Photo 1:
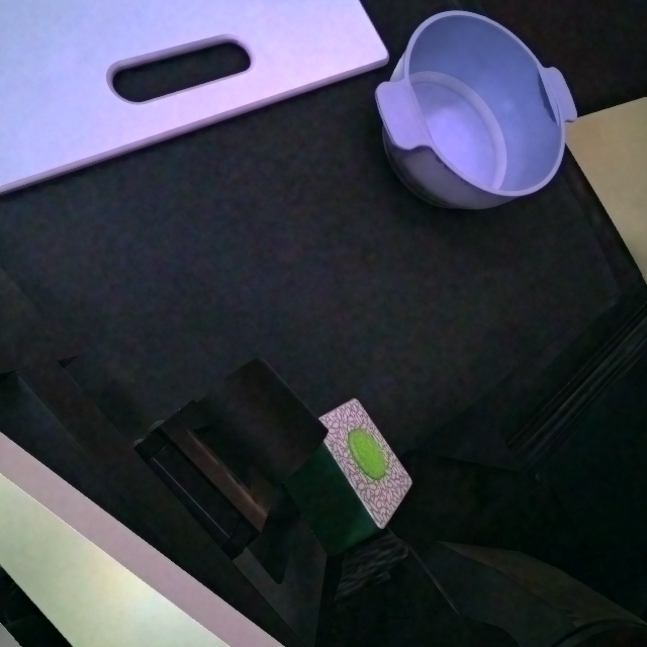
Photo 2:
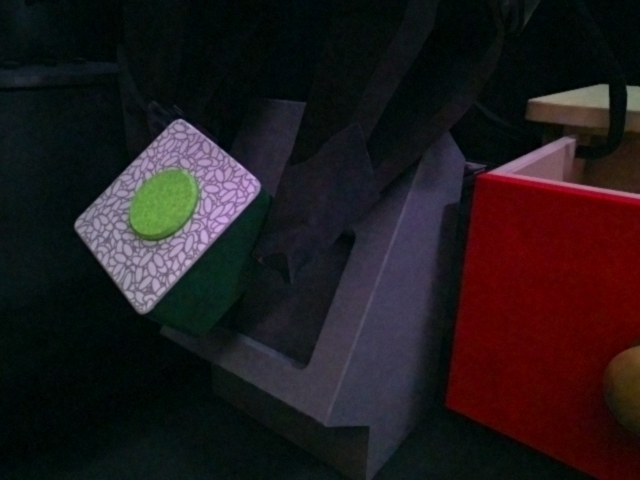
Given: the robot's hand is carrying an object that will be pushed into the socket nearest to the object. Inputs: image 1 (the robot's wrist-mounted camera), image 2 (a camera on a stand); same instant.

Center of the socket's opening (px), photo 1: (260, 501)
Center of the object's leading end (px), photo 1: (322, 483)
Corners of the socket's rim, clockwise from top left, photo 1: (243, 432), (302, 508), (281, 590), (203, 492)
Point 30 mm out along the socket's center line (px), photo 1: (325, 462)
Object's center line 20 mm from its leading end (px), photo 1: (364, 456)
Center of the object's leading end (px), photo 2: (210, 244)
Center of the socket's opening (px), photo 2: (276, 278)
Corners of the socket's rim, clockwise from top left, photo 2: (253, 200), (359, 229), (305, 373), (203, 322)
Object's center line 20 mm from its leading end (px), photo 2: (164, 208)
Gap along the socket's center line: 25.0 mm
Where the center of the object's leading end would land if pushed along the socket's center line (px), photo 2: (266, 267)
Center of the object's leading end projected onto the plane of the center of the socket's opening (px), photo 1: (267, 516)
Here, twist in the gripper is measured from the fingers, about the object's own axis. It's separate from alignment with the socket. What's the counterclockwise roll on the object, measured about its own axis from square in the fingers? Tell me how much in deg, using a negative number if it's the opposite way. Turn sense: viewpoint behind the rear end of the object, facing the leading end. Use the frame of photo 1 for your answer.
-16
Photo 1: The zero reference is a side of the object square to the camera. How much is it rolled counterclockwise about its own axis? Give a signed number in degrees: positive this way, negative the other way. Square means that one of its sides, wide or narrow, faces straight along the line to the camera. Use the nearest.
+5
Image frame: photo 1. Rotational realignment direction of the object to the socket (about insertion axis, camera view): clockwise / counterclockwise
counterclockwise
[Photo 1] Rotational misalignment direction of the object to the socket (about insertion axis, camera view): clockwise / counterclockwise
clockwise
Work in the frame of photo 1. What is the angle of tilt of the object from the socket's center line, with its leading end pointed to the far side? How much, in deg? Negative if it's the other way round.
+11
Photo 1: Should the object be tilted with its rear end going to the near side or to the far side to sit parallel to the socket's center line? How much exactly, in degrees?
Far side, 11°
